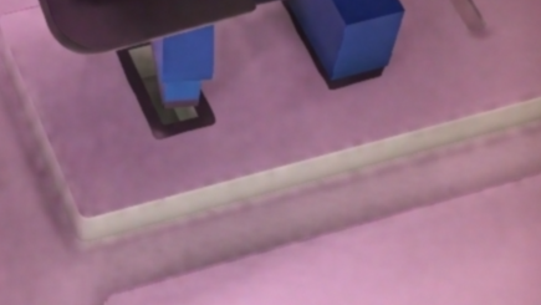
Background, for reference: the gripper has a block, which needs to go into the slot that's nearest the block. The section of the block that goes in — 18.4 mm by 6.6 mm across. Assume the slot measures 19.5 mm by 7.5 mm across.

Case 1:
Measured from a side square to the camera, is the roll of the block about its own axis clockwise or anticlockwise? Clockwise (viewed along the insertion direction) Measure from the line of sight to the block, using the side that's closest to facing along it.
anticlockwise

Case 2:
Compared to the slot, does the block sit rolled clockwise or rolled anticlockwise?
clockwise

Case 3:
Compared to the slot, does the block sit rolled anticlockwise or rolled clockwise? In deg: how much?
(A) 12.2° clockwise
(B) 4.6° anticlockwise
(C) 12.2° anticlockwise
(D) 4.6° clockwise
A

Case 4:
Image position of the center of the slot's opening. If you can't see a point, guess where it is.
[162, 81]

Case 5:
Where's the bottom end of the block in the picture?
[172, 68]

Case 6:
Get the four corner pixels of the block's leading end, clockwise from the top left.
[148, 32], [182, 29], [197, 106], [163, 108]

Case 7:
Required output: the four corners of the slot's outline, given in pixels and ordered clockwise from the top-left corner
[126, 47], [162, 38], [200, 116], [162, 125]

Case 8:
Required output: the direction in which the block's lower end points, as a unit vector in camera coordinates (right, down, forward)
[-0.09, 0.61, 0.79]

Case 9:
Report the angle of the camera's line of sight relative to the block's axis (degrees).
38.8°

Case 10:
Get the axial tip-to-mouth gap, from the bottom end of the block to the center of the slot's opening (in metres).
0.0015 m

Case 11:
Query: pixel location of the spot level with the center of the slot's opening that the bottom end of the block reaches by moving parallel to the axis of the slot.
[172, 73]

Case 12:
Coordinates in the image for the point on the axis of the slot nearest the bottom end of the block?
[163, 76]

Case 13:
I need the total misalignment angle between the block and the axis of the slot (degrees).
0.3°
